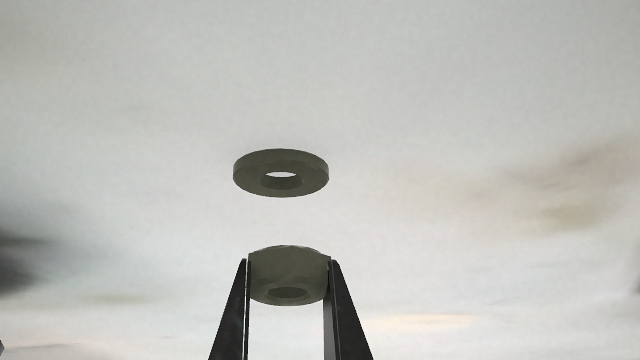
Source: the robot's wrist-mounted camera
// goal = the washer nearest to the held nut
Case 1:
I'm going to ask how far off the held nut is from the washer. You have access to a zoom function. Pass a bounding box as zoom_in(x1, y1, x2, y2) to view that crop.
zoom_in(190, 100, 410, 320)
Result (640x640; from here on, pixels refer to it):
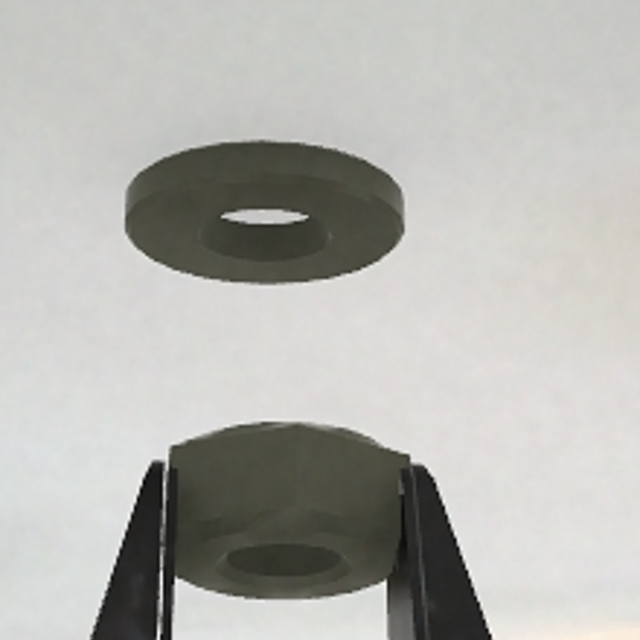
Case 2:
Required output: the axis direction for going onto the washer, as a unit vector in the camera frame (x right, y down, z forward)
[-0.01, -0.92, 0.38]
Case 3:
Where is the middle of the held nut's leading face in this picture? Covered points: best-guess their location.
(284, 462)
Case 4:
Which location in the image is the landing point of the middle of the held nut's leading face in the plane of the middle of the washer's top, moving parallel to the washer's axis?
(286, 242)
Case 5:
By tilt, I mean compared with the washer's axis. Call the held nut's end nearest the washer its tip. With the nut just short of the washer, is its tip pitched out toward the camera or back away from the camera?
Back away from the camera
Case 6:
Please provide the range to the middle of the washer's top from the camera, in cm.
12.2 cm
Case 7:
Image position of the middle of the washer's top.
(264, 236)
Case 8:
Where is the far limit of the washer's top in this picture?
(264, 286)
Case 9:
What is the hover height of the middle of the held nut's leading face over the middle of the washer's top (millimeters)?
14.3
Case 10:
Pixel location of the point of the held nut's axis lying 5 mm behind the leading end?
(284, 542)
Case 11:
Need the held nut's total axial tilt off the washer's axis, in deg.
5
